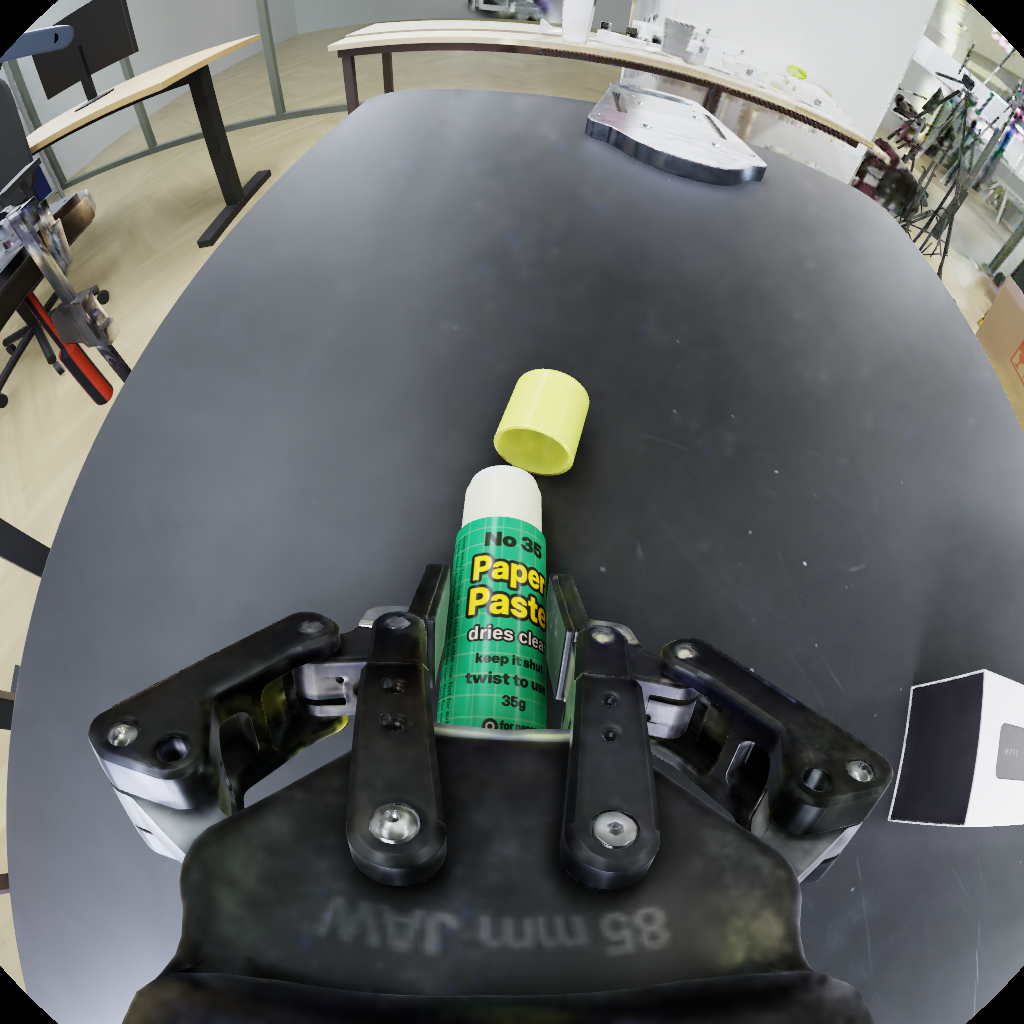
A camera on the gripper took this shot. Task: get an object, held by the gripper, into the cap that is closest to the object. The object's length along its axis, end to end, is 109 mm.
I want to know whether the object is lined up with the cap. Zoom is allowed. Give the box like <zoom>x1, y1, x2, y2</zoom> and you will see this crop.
<zoom>250, 410, 710, 870</zoom>
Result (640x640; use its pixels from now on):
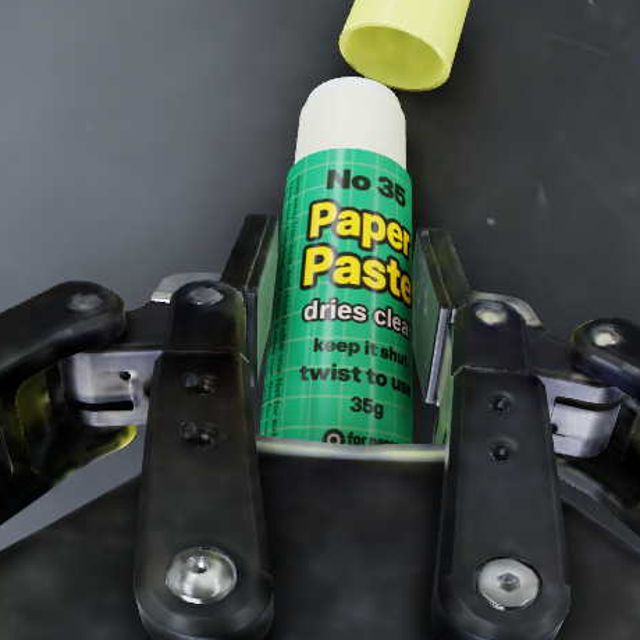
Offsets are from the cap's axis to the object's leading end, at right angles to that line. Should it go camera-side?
Yes.
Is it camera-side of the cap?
No.
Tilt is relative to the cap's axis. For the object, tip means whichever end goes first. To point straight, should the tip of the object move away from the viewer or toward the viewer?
toward
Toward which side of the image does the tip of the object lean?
Left
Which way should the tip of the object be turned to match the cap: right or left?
Right
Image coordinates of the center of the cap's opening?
(393, 59)
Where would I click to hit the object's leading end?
(353, 108)
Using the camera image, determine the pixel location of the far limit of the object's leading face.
(346, 137)
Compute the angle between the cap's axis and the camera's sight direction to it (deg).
58°
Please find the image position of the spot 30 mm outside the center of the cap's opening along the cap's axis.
(358, 158)
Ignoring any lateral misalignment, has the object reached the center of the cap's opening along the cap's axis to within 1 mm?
No
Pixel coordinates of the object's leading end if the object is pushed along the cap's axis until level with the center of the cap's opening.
(369, 63)
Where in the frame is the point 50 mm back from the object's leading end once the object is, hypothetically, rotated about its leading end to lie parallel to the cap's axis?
(288, 287)
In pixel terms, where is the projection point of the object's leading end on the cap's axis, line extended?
(377, 105)
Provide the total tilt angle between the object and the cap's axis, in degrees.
20°
